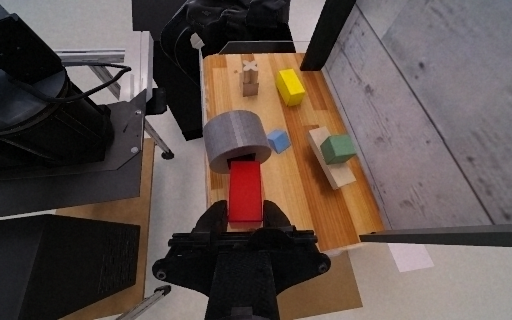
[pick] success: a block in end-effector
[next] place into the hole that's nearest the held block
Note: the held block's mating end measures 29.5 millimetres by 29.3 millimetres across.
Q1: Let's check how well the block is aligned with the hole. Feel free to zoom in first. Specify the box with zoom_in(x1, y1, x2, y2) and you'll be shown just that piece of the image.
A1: zoom_in(200, 140, 300, 240)
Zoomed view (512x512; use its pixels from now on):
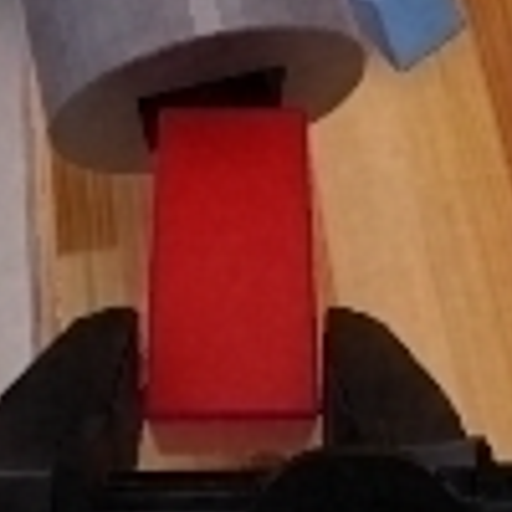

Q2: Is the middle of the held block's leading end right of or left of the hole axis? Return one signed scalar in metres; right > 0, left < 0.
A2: 0.0023

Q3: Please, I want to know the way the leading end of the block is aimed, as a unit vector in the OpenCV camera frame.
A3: [-0.03, -0.85, 0.53]

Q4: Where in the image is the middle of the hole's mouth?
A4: (213, 110)

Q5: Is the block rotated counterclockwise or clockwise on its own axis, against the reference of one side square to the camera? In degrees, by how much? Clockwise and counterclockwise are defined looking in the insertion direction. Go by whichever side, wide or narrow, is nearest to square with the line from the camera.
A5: 0°

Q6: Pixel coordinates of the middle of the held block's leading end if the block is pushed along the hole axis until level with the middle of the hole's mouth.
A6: (225, 113)

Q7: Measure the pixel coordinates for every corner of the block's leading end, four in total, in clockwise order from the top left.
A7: (158, 106), (307, 106), (299, 174), (167, 174)

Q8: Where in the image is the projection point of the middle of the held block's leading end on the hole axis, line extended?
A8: (221, 139)

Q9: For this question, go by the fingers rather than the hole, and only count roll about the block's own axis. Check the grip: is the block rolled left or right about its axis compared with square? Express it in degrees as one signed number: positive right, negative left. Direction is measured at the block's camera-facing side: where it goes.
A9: 0

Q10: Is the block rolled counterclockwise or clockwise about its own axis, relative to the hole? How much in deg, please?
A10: 0°

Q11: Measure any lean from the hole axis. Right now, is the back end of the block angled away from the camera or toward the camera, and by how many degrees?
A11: Toward the camera, 10 degrees

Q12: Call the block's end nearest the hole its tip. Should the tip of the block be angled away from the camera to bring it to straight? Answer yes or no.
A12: no

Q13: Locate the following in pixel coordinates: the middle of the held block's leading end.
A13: (233, 142)

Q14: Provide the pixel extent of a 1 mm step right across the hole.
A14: 4.8

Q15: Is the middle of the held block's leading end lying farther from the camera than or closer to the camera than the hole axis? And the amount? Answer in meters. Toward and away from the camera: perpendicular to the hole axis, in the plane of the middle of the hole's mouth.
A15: Can't tell exactly from this view: probably between 0.0020 m closer and 0.0100 m farther. I'd look again from closer, or from another side.
